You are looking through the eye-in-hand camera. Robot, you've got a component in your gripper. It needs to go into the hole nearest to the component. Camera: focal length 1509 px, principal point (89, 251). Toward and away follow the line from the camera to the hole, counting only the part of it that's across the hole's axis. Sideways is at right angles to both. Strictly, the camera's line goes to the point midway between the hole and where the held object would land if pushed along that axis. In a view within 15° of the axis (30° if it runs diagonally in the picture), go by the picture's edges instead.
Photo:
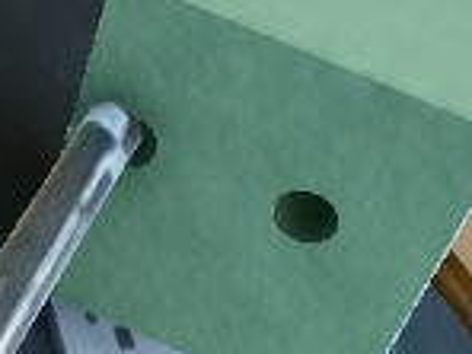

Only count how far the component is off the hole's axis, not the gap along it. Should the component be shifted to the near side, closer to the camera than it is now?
No
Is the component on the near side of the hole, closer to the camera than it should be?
Yes
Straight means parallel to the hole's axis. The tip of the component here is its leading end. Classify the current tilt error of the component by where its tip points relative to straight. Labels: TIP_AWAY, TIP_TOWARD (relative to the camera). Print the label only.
TIP_AWAY
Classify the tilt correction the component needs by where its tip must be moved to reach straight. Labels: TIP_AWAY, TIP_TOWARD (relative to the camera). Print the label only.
TIP_TOWARD
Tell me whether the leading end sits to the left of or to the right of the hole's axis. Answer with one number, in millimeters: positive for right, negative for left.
-3.1
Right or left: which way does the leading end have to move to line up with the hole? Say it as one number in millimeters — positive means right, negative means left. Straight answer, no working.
3.1
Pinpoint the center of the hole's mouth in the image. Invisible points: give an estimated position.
(125, 140)
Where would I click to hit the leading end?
(114, 125)
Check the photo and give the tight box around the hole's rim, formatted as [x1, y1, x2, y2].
[94, 112, 157, 167]
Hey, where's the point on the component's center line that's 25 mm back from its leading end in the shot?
(67, 202)
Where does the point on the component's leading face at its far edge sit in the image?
(103, 145)
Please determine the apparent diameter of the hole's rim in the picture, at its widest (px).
68
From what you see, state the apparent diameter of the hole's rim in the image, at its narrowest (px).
50
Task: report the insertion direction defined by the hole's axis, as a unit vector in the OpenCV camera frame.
[0.34, -0.64, 0.69]
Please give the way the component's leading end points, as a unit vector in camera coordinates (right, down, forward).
[0.34, -0.60, 0.73]
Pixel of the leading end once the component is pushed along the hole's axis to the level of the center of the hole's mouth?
(120, 116)
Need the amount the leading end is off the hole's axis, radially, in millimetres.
5.6
